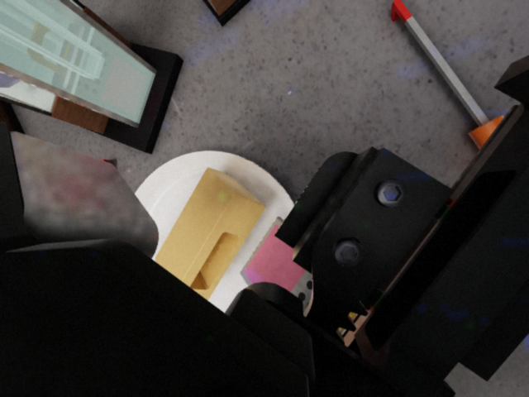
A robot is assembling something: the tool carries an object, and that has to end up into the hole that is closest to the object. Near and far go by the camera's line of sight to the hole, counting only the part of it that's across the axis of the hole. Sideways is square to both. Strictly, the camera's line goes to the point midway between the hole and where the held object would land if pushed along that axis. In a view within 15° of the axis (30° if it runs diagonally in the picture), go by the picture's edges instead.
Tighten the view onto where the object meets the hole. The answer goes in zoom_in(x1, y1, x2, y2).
zoom_in(190, 140, 380, 330)
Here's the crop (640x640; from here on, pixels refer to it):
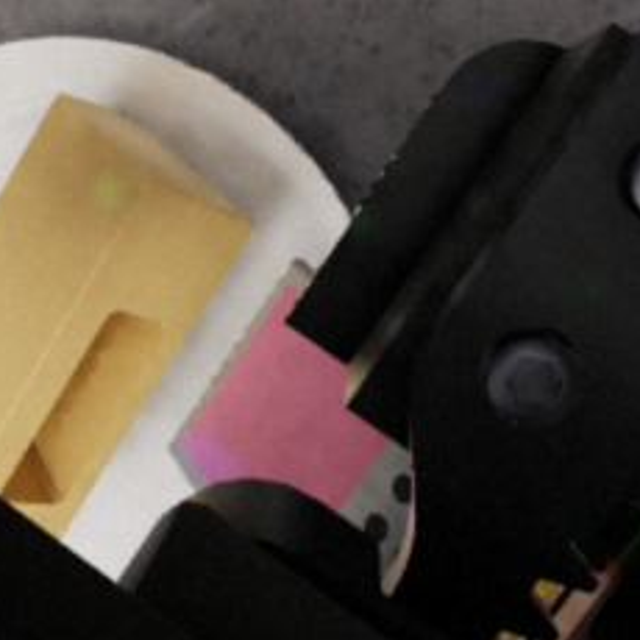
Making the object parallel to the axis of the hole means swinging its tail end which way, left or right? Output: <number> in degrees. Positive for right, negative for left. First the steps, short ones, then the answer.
Leading end at (249, 359)
30 mm back along its center line: (336, 456)
If it were straight, that would be at (337, 454)
The difference has a component of 2.4 px left
At about 5.45 px/mm, that's 2.4 / 5.45 = 0.4 mm
Its tail end leans asin(0.4 / 30) = 1° that way, so its leading end points right
So: 1
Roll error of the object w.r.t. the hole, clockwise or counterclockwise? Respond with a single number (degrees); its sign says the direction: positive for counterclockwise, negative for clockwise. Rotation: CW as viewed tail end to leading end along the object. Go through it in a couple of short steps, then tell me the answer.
Across its leading end, its midline runs from (186, 453) to (315, 263)
Matched to the hole, that would run from (188, 453) to (313, 262)
So it's rolled about 1° clockwise
So: -1
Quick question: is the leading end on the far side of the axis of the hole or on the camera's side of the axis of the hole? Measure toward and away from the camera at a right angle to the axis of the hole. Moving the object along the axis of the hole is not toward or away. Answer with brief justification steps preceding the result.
Leading end at (249, 359), hole at (84, 411)
Gap along the axis ≈ 21.9 mm
Pushed straight in, it lands at (198, 305)
Its miss has a component of 12.6 px towards the camera
Scale that way ≈ 3.04 px/mm
Offset = 12.6 / 3.04 = 4.1 mm
So: Camera's side
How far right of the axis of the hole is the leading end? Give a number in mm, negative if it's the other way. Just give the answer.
34.5
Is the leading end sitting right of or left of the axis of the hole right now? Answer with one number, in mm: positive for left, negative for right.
-34.5
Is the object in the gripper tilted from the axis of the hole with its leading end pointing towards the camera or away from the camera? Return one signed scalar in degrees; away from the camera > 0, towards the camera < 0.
-1
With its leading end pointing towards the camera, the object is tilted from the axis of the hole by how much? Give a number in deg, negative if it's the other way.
1
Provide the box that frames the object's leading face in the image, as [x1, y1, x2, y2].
[160, 252, 336, 457]
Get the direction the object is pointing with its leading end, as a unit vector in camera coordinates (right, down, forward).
[-0.53, -0.45, 0.72]
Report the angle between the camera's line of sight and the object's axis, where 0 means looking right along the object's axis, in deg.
52
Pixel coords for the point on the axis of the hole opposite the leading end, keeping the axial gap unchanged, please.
(126, 478)
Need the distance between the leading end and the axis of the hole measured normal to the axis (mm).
34.8
